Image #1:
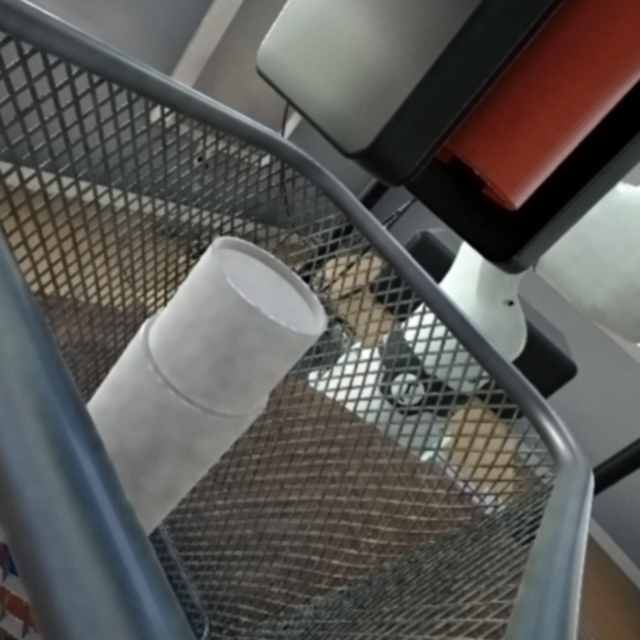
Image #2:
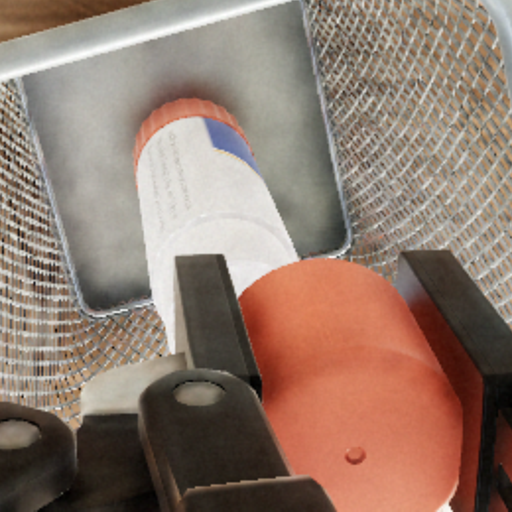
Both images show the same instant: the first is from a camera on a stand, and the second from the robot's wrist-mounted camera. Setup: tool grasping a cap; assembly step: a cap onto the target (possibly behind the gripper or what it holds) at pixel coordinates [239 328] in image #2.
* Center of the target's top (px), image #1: (272, 283)
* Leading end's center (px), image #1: (423, 138)
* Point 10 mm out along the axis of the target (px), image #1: (310, 236)
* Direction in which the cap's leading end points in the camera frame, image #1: [-0.60, 0.72, 0.35]
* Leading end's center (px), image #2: (316, 350)
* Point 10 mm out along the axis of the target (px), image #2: (247, 356)
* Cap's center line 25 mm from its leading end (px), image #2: (354, 451)
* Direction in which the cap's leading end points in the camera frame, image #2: [-0.04, -0.31, 0.95]
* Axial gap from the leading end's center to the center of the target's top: 30 mm
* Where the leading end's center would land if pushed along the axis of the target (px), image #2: (281, 266)
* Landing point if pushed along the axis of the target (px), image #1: (270, 320)
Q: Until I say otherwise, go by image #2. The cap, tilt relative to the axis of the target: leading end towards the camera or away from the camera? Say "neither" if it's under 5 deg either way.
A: neither
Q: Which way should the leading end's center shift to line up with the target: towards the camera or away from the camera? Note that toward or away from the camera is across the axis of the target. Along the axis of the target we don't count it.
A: Away
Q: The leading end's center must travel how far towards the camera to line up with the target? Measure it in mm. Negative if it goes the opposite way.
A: -8
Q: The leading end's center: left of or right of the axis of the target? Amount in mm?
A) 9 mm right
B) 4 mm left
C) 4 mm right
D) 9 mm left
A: A
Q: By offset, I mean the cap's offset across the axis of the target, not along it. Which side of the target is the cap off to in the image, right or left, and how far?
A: Right, 9 mm
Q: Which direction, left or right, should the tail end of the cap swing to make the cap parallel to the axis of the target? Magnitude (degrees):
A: Right, 1 deg
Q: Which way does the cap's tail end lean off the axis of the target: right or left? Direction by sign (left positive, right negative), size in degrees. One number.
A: 1
